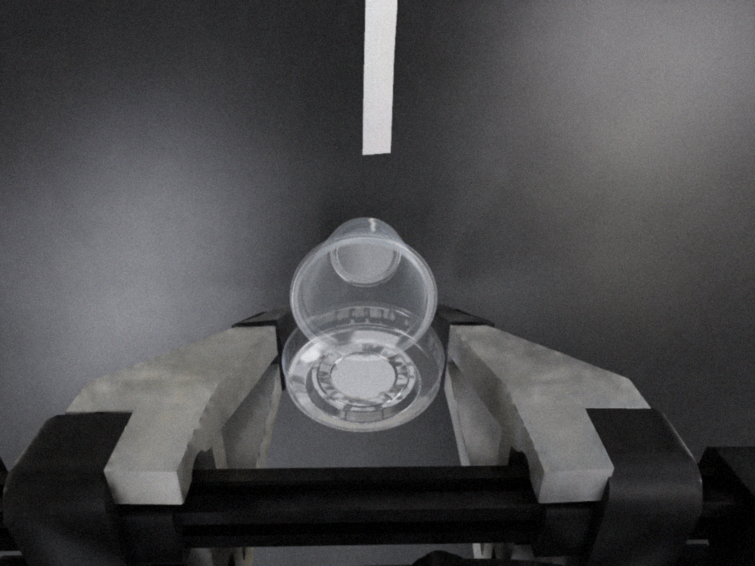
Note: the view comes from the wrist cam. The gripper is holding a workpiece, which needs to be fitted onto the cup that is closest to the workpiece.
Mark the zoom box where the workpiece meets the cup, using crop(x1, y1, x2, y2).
crop(200, 150, 540, 490)
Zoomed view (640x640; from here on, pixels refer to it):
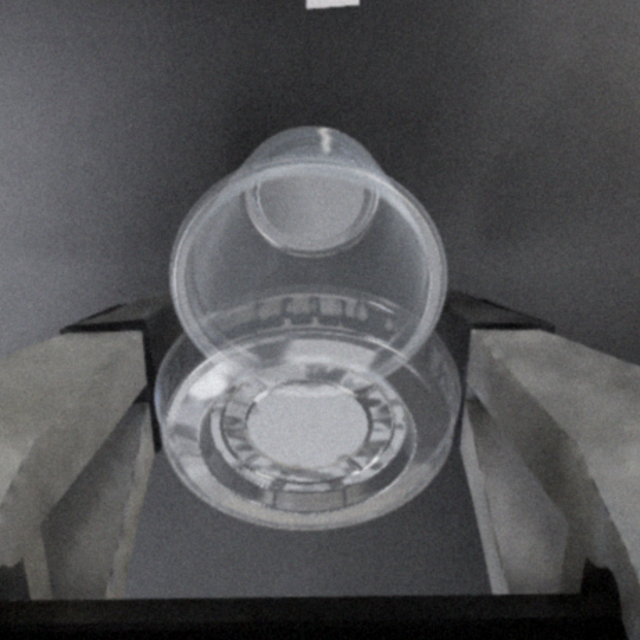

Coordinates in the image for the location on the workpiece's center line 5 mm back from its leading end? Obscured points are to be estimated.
[308, 428]

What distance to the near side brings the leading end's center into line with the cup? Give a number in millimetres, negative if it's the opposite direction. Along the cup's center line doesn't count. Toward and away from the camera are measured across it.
+15.2

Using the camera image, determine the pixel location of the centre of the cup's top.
[308, 287]

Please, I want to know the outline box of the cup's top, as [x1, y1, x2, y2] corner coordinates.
[166, 157, 447, 400]

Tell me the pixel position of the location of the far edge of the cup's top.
[305, 401]

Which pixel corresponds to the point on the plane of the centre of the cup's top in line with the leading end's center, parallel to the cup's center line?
[309, 367]

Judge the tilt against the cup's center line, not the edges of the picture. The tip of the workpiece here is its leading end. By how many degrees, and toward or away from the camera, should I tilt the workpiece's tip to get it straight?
8 degrees, away from the camera.

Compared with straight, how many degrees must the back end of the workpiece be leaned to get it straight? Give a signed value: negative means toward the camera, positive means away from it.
-8°

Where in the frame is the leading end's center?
[308, 404]

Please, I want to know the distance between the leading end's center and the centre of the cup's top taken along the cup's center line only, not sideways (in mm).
9.8

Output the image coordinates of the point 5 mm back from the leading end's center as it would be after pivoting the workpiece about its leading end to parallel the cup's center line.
[307, 425]

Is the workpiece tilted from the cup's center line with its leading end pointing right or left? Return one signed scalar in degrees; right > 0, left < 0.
-1
